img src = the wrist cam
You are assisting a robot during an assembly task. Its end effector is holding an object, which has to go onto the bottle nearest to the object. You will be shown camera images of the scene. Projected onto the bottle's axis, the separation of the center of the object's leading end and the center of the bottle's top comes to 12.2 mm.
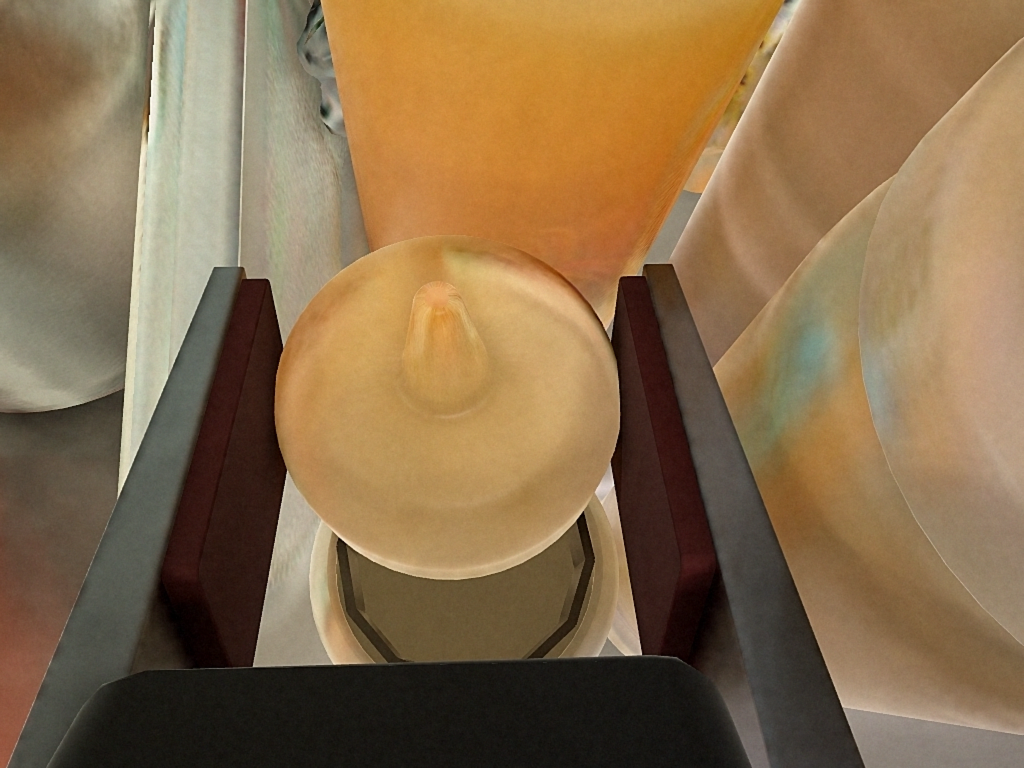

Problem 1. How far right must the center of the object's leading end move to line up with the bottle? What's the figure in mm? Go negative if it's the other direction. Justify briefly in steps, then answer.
Leading end at [452, 419], bottle at [466, 552]
Gap along the axis ≈ 12.2 mm
Pushed straight on, it lands at [453, 441]
Its miss has a component of 14.5 px left
Scale that way ≈ 6.94 px/mm
Offset = 14.5 / 6.94 = 2.1 mm
Answer: 2.1

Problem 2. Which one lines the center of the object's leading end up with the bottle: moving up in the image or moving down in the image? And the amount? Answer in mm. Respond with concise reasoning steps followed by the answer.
Leading end at [452, 419], bottle at [466, 552]
Gap along the axis ≈ 12.2 mm
Pushed straight on, it lands at [453, 441]
Its miss has a component of 110.9 px up in the image
Scale that way ≈ 6.87 px/mm
Offset = 110.9 / 6.87 = 16.1 mm
Answer: Down, 16.1 mm

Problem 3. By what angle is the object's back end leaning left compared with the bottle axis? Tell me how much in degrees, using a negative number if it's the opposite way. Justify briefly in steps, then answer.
Leading end at [452, 419]
30 mm back along its center line: [442, 341]
If it were straight, that would be at [448, 344]
The difference has a component of 6.1 px left
At about 9.8 px/mm, that's 6.1 / 9.8 = 0.6 mm
Its back end leans asin(0.6 / 30) = 1° that way, so its leading end points right
Answer: 1
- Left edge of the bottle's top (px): [337, 551]
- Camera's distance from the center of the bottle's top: 13.0 cm
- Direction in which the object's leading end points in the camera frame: [-0.03, 0.31, 0.95]
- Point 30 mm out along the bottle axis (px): [466, 520]
